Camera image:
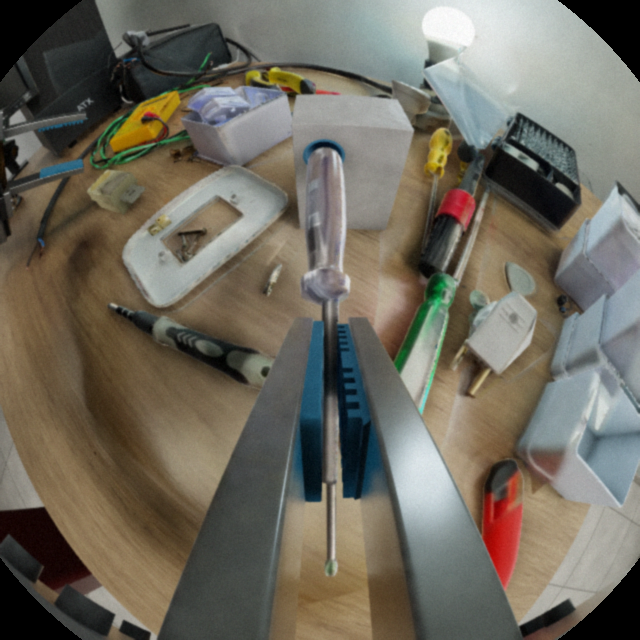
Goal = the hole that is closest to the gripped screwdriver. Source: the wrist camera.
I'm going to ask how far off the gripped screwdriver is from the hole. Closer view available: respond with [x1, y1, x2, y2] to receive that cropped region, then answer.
[250, 130, 410, 290]
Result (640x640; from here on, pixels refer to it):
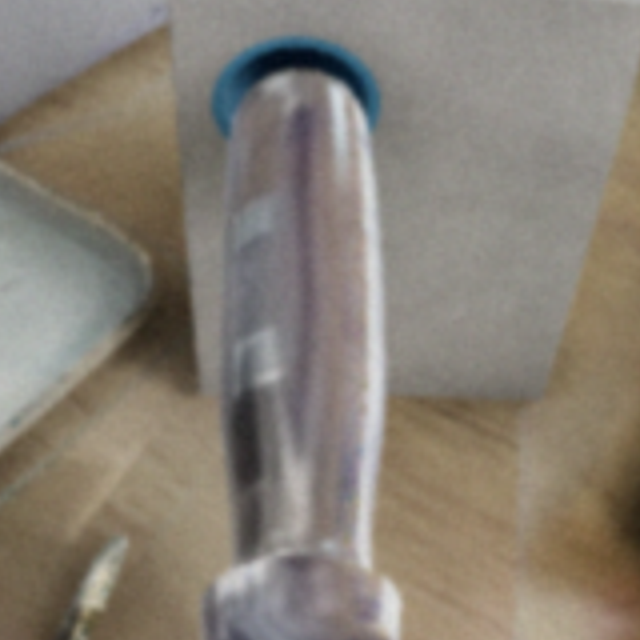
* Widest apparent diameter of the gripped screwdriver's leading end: 116 px
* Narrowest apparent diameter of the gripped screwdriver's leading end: 90 px
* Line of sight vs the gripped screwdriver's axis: 34.7 degrees
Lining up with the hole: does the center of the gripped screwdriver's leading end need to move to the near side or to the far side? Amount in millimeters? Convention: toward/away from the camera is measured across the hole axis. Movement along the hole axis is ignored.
Far side, 4.2 mm
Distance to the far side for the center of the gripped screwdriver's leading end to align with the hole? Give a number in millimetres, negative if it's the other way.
4.2
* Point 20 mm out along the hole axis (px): [298, 194]
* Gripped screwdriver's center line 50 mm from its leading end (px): [302, 396]
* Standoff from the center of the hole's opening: 7.1 mm
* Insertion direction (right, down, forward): [0.00, -0.93, 0.37]
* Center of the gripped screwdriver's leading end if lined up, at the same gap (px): [296, 134]
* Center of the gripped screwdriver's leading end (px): [298, 109]
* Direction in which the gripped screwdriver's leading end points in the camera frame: [0.00, -0.93, 0.36]
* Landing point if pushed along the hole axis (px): [298, 80]
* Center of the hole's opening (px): [296, 105]
